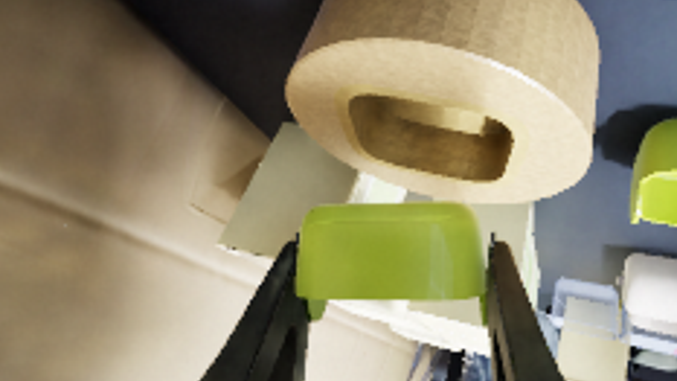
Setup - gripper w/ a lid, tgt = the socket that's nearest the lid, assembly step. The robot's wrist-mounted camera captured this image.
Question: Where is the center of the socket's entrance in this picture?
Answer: (428,143)

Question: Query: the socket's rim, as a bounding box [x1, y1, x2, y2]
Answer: [348, 94, 513, 182]

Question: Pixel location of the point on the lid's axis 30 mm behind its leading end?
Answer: (397,320)

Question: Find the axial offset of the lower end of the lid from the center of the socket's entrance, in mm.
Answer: 22 mm

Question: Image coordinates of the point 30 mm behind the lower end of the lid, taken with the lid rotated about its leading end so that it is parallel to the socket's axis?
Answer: (361,318)

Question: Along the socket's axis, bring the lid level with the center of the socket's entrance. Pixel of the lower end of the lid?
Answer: (415,133)

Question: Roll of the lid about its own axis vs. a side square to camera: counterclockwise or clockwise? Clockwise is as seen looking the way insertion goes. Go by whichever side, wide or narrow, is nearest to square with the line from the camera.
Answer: counterclockwise

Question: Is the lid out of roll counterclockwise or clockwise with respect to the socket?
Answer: counterclockwise

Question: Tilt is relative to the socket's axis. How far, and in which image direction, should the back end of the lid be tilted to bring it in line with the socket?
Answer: 17° to the left

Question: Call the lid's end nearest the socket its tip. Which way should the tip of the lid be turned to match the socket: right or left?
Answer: Right

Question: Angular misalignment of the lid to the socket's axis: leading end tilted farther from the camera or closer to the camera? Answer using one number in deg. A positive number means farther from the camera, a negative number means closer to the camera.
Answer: -17

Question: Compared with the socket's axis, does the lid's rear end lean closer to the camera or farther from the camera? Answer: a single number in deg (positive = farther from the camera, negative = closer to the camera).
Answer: 17

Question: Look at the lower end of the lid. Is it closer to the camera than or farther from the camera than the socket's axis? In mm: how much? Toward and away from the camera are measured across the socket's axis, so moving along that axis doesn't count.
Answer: closer, 4 mm

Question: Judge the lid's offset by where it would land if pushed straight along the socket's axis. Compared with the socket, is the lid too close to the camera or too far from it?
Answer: Too close

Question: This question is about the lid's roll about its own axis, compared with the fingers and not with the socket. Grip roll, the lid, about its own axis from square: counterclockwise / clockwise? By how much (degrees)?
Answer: counterclockwise, 7°
